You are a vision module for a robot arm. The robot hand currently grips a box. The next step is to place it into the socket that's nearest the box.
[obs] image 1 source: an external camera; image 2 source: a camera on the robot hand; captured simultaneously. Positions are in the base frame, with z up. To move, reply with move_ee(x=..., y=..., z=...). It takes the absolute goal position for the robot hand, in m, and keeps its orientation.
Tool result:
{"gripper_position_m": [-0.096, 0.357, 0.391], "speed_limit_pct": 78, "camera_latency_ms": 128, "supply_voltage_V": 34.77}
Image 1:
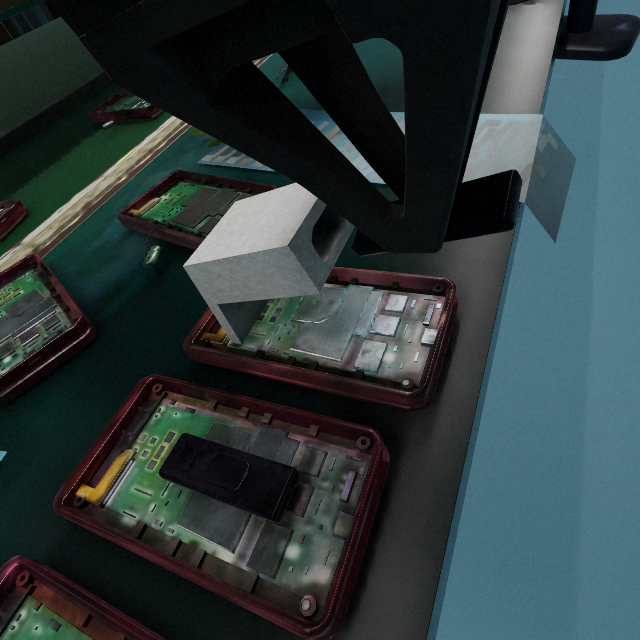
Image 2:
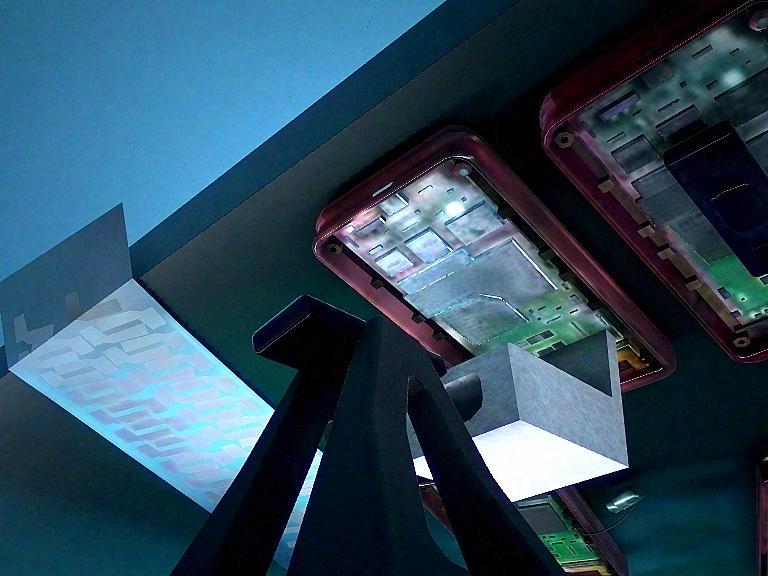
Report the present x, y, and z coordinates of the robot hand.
[-0.096, 0.357, 0.391]
